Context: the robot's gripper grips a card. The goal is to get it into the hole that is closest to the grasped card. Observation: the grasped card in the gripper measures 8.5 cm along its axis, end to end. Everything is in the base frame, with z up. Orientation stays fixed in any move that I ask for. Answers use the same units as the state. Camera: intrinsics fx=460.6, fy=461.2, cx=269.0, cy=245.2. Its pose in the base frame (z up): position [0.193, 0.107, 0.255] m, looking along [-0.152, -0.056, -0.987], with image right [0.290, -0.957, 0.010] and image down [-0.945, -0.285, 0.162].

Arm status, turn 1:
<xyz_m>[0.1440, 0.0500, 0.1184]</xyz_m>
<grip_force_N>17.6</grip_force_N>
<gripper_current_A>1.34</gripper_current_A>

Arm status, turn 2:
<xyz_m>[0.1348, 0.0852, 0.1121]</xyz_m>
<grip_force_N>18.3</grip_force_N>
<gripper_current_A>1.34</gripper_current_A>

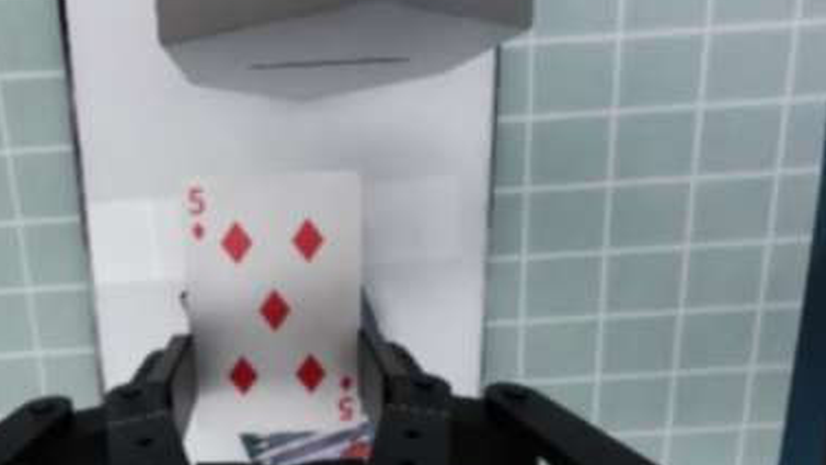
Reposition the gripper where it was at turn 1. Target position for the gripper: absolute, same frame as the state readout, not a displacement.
[0.1440, 0.0500, 0.1184]
